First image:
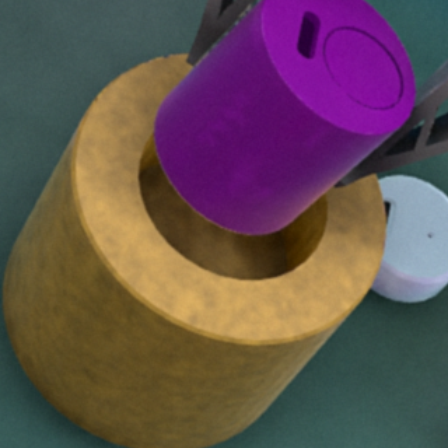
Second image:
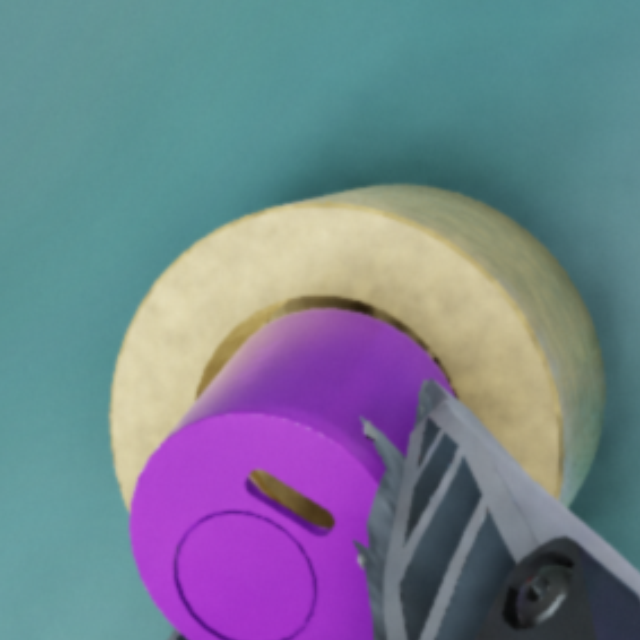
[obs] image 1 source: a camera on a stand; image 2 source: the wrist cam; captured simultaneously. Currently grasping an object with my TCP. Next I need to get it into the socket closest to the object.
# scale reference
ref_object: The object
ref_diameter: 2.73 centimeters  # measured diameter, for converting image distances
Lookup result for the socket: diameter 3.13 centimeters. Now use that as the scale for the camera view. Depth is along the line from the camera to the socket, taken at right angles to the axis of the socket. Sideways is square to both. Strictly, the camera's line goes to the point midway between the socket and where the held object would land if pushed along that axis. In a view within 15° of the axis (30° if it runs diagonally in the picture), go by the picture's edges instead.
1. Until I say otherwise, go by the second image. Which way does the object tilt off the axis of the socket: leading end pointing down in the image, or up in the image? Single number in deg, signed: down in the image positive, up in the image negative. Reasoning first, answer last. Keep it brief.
Leading end at (339, 426)
30 mm back along its center line: (263, 547)
If it were straight, that would be at (264, 478)
The difference has a component of 70.3 px down in the image
At about 10.52 px/mm, that's 70.3 / 10.52 = 6.7 mm
Its back end leans asin(6.7 / 30) = 13° that way, so its leading end points up in the image
Final answer: -13

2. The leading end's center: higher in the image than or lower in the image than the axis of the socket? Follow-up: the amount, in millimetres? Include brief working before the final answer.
Leading end at (339, 426), socket at (325, 434)
Gap along the axis ≈ 5.5 mm
Pushed straight in, it lands at (350, 417)
Its miss has a component of 18.5 px up in the image
Scale that way ≈ 8.89 px/mm
Offset = 18.5 / 8.89 = 2.1 mm
Final answer: 2.1 mm higher
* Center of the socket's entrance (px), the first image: (234, 190)
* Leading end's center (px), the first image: (229, 157)
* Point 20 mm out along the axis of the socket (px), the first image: (280, 124)
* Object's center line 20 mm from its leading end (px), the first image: (301, 89)
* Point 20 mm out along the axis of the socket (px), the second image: (278, 467)
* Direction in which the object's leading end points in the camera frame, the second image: [0.37, -0.22, 0.90]
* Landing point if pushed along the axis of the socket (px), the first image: (217, 175)

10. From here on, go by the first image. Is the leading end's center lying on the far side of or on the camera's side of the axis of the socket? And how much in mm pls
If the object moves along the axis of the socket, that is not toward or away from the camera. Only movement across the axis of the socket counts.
0.5 mm to the far side

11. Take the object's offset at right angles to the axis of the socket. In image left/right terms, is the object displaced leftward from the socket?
Yes

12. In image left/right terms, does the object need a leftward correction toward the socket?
No
